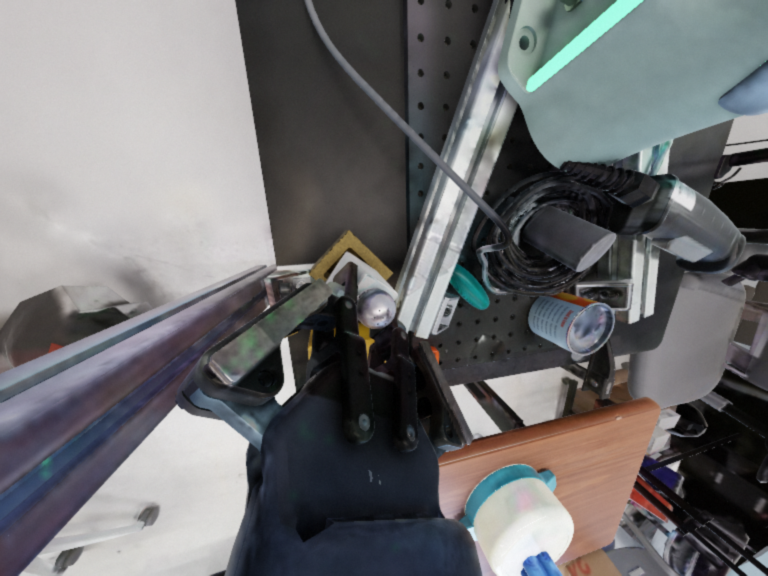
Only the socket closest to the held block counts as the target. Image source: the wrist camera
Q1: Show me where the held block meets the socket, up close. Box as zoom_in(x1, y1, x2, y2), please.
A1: zoom_in(290, 200, 420, 330)
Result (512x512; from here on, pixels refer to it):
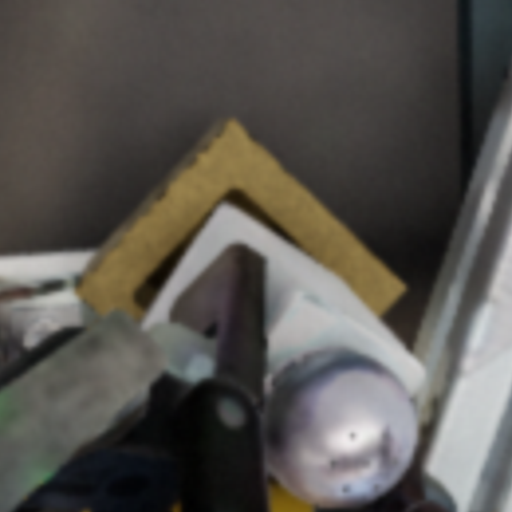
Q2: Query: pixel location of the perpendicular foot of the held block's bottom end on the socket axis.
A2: (242, 300)
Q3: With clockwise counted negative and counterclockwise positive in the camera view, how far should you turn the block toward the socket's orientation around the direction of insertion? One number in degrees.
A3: -8°
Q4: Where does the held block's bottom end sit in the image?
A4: (241, 304)
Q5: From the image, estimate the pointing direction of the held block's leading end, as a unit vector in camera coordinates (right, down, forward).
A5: [-0.35, -0.33, 0.87]
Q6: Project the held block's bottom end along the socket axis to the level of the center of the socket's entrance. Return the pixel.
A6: (238, 296)
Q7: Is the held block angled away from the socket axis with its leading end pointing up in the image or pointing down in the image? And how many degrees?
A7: Up, 5°
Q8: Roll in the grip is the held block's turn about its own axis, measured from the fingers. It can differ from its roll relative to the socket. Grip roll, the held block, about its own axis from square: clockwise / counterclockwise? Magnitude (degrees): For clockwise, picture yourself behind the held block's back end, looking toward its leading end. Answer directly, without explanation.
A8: Counterclockwise, 1°
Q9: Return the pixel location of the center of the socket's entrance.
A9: (239, 292)
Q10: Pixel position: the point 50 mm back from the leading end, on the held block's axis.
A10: (307, 388)
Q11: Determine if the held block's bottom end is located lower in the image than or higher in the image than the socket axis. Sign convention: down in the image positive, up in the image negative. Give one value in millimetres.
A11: +1.0
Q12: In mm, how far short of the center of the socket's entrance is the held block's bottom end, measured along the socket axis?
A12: Unclear when looking along the axis: probably 0 to 20 mm. A look from the side would settle it.
